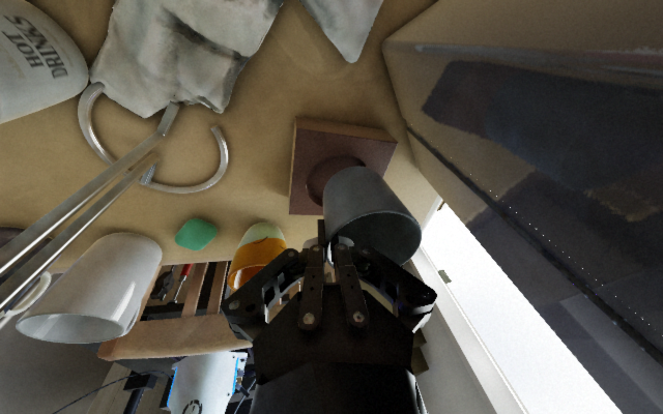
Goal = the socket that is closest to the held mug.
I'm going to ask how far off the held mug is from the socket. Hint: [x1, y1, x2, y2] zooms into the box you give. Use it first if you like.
[230, 120, 400, 290]
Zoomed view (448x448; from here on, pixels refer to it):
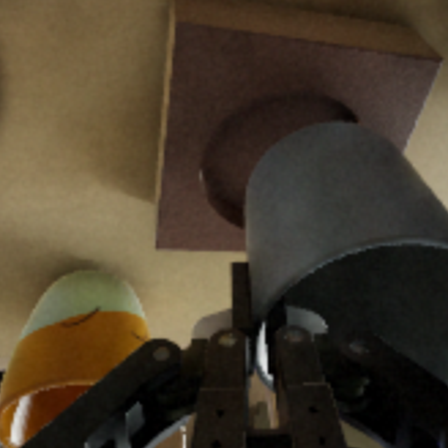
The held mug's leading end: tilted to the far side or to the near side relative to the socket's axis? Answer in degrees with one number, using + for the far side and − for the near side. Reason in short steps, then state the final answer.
Leading end at (327, 195)
50 mm back along its center line: (352, 265)
If it were straight, that would be at (358, 270)
The difference has a component of 7.0 px to the near side
At about 1.64 px/mm, that's 7.0 / 1.64 = 4.3 mm
Its rear end leans asin(4.3 / 50) = 5° that way, so its leading end points to the far side
Answer: +5
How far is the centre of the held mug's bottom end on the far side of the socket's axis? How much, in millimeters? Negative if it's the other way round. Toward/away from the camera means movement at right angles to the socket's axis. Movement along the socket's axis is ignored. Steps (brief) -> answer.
Leading end at (327, 195), socket at (286, 169)
Gap along the axis ≈ 21.5 mm
Pushed straight in, it lands at (316, 170)
Its miss has a component of 11.6 px to the far side
Scale that way ≈ 1.59 px/mm
Offset = 11.6 / 1.59 = 7.3 mm
Answer: +7.3
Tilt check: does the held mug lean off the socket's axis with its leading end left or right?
Right
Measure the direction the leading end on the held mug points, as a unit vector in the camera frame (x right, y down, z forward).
[-0.11, -0.60, 0.79]
